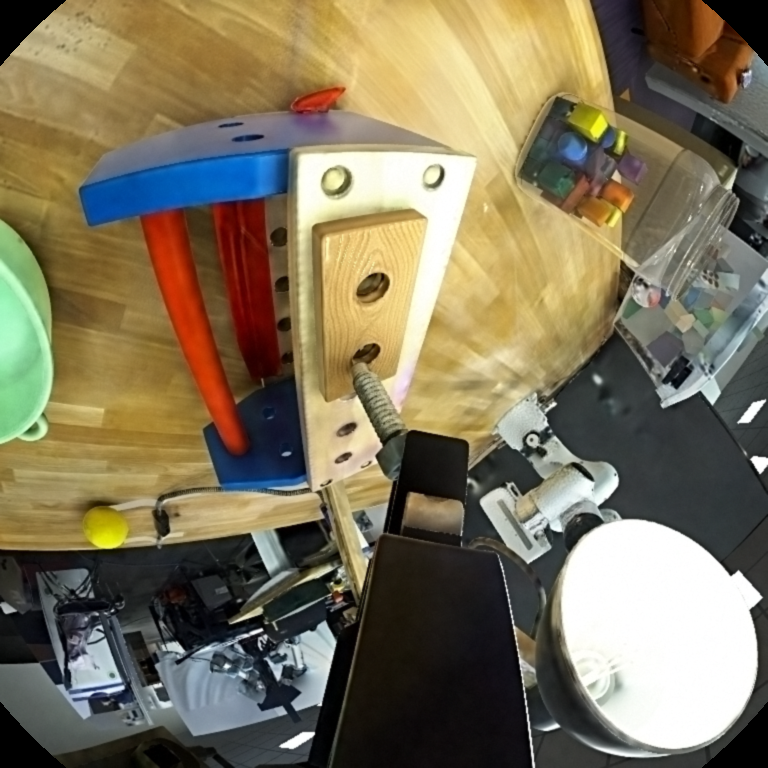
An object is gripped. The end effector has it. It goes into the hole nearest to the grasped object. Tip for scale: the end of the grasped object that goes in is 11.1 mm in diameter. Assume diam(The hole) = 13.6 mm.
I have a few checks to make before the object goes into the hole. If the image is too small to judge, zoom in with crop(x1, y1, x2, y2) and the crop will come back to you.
crop(310, 320, 430, 440)
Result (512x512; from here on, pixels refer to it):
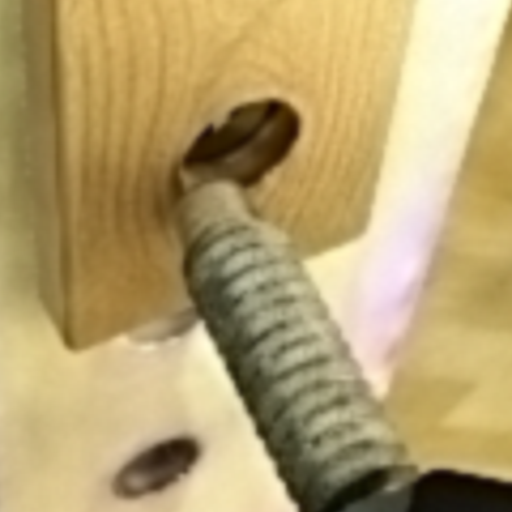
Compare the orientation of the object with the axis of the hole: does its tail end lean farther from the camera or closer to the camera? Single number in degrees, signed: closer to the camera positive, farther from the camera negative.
6
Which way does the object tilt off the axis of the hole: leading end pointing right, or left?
right
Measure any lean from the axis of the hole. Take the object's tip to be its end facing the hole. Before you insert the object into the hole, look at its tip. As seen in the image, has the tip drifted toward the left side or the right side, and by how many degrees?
The right side, 5 degrees
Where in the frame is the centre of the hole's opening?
[240, 151]
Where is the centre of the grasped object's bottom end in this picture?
[207, 205]
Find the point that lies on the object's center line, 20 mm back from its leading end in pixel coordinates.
[284, 353]
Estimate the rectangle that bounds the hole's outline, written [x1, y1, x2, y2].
[182, 101, 297, 198]
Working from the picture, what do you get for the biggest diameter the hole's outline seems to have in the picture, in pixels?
132
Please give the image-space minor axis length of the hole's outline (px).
74
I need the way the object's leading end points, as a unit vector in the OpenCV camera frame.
[-0.41, -0.72, 0.56]
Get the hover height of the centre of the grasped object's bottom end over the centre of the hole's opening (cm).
0.29
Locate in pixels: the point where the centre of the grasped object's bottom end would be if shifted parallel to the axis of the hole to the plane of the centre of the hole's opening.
[193, 185]
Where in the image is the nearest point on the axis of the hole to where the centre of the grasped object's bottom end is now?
[254, 170]
